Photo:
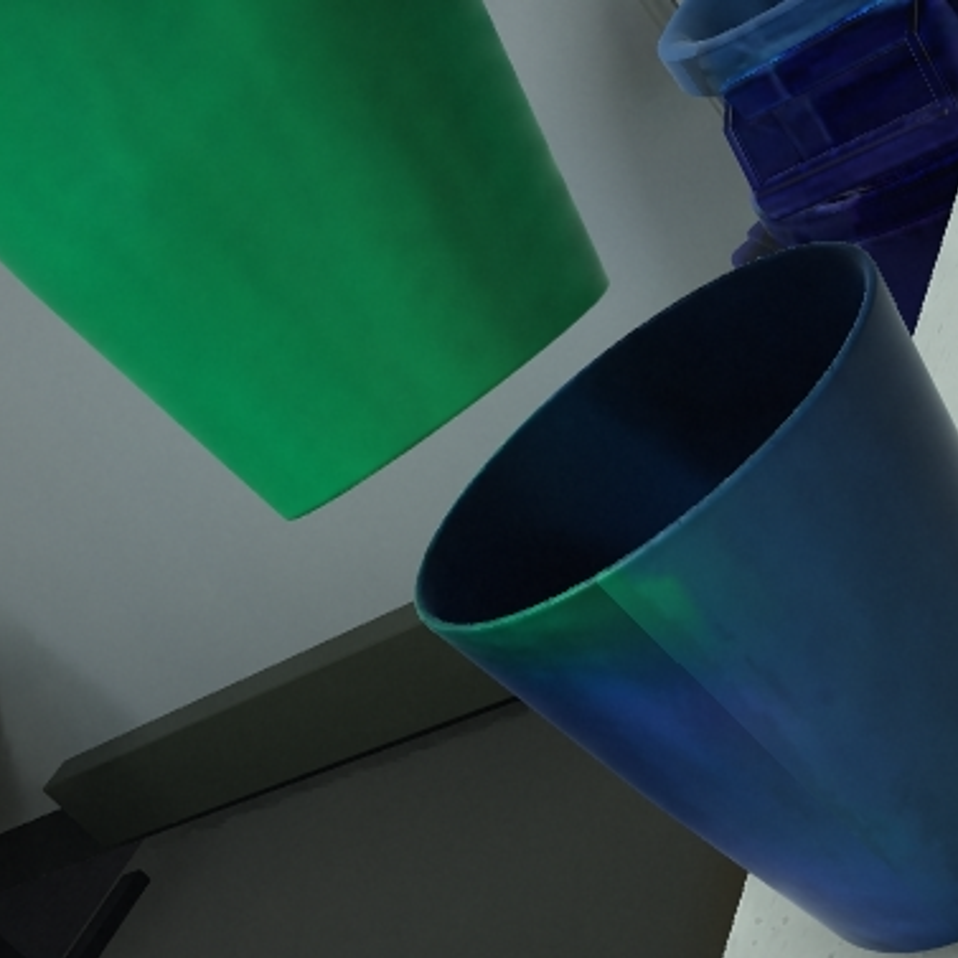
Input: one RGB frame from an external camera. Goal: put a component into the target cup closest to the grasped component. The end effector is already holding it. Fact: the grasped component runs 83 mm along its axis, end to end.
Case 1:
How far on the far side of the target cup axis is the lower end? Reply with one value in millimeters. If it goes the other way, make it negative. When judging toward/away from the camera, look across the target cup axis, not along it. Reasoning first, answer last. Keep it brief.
Lower end at (448, 401), target cup at (629, 425)
Gap along the axis ≈ 21.7 mm
Pushed straight in, it lands at (553, 522)
Its miss has a component of 25.4 px closer to the camera
Scale that way ≈ 2.35 px/mm
Offset = 25.4 / 2.35 = 10.8 mm
So: -10.8
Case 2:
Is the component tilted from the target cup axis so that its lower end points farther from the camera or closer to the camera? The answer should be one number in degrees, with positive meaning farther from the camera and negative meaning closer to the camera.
-9
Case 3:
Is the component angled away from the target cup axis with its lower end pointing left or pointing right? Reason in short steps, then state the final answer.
Lower end at (448, 401)
50 mm back along its center line: (207, 73)
If it were straight, that would be at (177, 88)
The difference has a component of 30.2 px right
At about 8.29 px/mm, that's 30.2 / 8.29 = 3.6 mm
Its top leans asin(3.6 / 50) = 4° that way, so its lower end points left
So: Left
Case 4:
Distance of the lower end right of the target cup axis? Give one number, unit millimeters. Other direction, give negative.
-16.4
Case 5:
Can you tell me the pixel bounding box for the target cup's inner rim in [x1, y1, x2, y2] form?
[421, 247, 863, 622]
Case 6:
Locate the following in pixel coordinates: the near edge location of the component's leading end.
(454, 419)
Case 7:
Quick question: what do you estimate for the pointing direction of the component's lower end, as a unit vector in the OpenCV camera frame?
[0.58, 0.80, 0.15]
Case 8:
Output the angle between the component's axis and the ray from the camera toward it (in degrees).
86
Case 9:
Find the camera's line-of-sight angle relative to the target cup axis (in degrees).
72
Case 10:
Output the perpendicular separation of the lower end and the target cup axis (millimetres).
19.6
